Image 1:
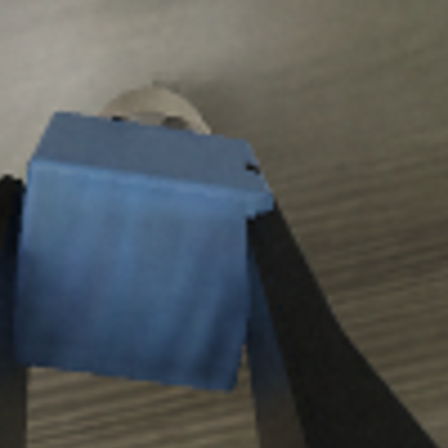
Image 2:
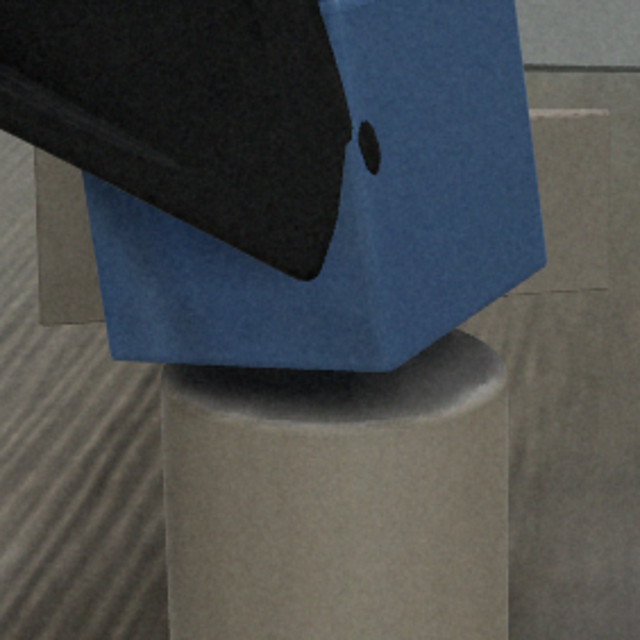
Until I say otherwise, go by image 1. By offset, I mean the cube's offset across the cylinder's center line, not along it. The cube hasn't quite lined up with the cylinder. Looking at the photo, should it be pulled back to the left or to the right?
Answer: It should be pulled back to the right.
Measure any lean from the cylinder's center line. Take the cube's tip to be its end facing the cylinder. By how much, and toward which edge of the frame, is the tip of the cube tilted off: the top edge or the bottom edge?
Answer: 7° toward the top edge
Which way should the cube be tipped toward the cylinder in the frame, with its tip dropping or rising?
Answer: dropping
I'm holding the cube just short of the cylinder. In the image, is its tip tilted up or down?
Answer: Up
